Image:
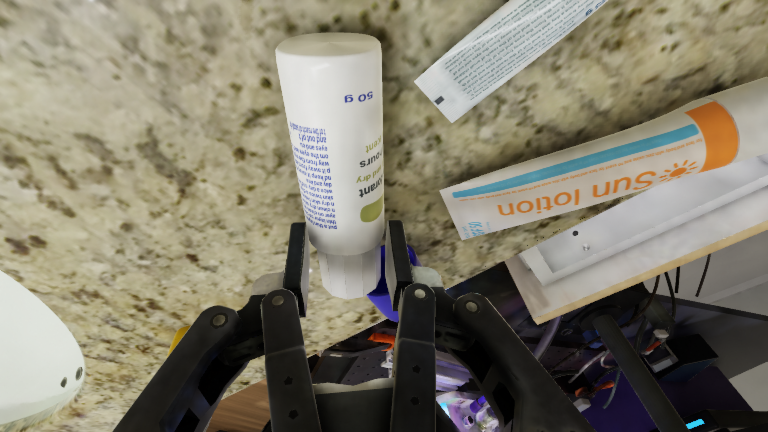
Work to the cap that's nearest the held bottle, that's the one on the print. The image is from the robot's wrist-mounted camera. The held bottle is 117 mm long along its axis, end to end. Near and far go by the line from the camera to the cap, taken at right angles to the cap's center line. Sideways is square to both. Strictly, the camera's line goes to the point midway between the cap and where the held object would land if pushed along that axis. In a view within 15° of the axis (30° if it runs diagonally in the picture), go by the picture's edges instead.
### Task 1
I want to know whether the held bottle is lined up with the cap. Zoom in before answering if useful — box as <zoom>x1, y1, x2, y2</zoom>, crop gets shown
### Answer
<zoom>140, 50, 490, 400</zoom>
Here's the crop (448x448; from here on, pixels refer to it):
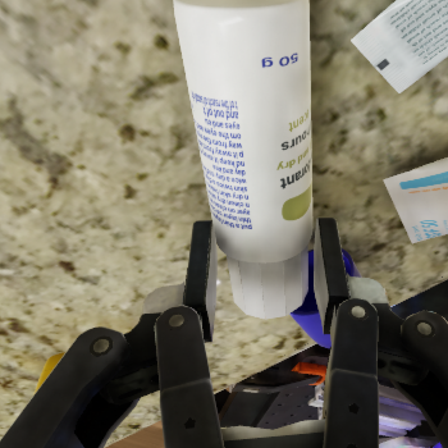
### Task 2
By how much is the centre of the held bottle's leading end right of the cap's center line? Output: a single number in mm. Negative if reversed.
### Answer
-18.3
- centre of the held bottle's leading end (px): x=270, y=288
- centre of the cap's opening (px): x=315, y=278
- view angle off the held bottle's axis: 42.0°
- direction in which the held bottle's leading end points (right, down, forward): [0.00, 0.78, 0.62]
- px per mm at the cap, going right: 2.2
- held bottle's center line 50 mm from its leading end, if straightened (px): x=206, y=212
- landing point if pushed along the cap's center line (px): x=282, y=303
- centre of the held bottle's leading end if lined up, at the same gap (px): x=304, y=263
